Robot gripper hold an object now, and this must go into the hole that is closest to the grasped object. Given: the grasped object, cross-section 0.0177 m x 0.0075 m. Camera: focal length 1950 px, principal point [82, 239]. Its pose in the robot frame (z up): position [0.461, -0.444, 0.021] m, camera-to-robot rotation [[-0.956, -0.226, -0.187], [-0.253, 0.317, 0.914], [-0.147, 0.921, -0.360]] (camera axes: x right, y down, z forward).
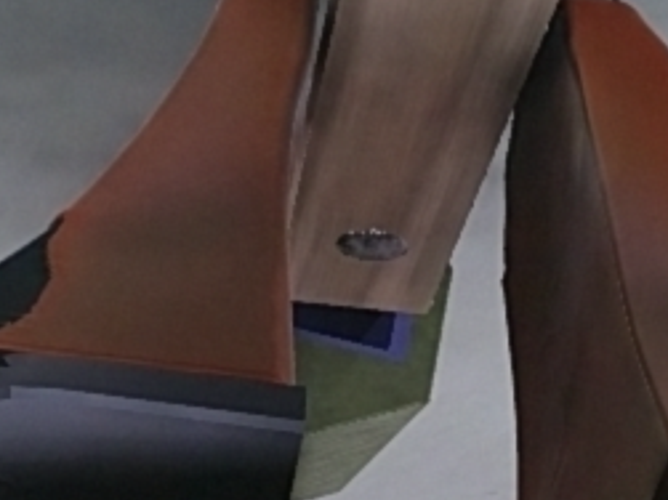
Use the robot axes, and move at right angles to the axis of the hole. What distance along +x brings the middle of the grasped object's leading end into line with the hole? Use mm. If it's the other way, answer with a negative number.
-0.7
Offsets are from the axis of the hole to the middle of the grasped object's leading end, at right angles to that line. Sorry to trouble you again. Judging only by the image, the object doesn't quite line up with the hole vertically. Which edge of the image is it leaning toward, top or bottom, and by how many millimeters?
Bottom, 4.1 mm
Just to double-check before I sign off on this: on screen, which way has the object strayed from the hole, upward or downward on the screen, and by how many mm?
Downward, 4.1 mm
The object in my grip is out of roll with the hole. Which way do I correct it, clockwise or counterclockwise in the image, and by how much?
Clockwise, by 6°.
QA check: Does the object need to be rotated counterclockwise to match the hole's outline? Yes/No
No
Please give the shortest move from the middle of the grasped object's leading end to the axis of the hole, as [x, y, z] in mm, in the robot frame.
[-0.7, -0.1, -4.2]
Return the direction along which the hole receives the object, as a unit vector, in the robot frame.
[-0.15, 0.99, 0.00]
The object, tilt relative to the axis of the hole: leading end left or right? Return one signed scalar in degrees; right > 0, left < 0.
6
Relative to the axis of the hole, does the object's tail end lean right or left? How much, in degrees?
Left, 6 deg
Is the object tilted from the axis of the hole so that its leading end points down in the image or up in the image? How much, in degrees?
Down, 4 deg
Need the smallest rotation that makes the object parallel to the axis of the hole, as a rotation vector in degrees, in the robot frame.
[-3, 0, -7]
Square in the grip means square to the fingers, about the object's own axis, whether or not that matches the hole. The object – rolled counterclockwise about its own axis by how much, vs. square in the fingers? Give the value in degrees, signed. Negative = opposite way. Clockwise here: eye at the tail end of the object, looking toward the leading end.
1
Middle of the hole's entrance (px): [322, 302]
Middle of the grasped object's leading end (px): [351, 278]
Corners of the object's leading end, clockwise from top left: [277, 241], [430, 258], [427, 316], [272, 299]
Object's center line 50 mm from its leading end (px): [417, 66]
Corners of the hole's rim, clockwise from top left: [257, 252], [400, 289], [388, 352], [243, 314]
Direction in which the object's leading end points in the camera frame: [0.01, 0.41, 0.91]
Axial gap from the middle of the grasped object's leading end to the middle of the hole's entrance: 20.4 mm
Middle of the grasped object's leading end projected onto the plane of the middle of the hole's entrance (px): [313, 332]
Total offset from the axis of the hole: 4.3 mm
